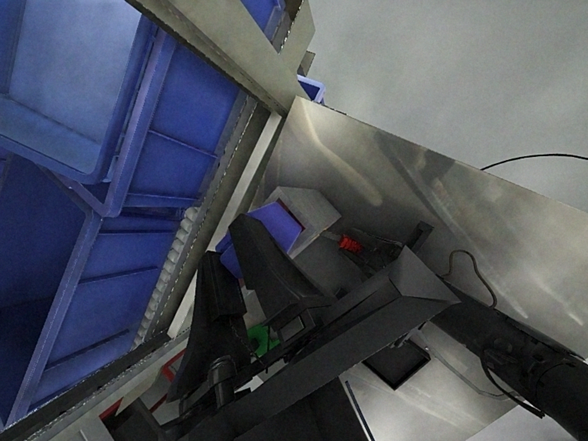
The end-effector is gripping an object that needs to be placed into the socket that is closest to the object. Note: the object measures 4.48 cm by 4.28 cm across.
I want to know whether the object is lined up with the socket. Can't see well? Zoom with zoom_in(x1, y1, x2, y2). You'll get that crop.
zoom_in(160, 130, 330, 300)
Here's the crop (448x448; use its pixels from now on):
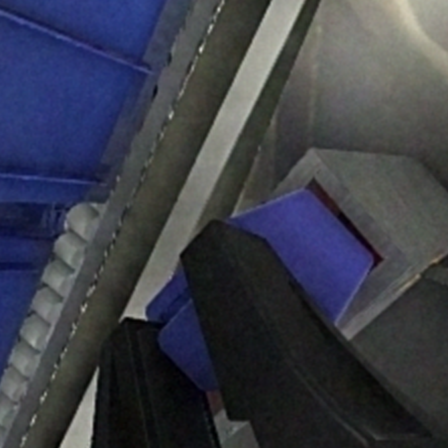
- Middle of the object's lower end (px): (304, 258)
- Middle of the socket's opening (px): (311, 254)
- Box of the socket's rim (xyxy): [247, 178, 383, 328]
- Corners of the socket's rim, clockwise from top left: (313, 178), (383, 259), (309, 328), (247, 250)
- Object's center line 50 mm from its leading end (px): (258, 297)
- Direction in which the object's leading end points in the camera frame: [0.20, -0.21, 0.96]
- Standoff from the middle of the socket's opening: 6.4 mm
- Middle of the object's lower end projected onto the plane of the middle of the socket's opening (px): (311, 256)
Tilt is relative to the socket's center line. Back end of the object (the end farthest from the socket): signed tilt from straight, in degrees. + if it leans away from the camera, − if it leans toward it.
-9°
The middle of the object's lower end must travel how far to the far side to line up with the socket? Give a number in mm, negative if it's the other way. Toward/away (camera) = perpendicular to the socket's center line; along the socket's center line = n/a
-0.2
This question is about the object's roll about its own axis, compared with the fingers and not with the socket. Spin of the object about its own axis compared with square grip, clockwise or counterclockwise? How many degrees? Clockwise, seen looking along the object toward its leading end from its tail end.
Clockwise, 1°
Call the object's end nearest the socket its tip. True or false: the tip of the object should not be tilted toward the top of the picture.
True
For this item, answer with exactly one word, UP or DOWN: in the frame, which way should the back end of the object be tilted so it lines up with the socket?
UP
